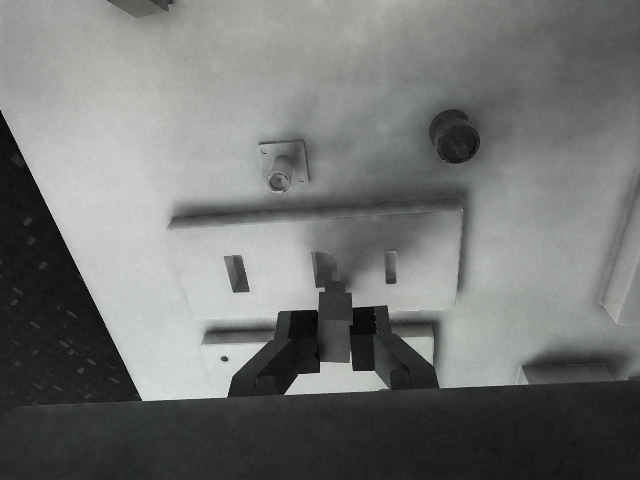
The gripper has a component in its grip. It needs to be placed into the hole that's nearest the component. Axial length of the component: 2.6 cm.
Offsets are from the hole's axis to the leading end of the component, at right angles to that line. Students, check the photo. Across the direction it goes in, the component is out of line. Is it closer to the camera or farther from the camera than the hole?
Farther
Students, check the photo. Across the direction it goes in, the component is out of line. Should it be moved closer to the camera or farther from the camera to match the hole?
Closer
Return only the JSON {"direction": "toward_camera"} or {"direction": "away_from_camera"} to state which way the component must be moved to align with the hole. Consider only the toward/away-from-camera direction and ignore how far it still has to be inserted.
{"direction": "toward_camera"}
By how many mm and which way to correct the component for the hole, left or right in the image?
4 mm left
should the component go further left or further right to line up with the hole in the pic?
further left
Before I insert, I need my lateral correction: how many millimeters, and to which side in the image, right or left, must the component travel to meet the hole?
4 mm, left
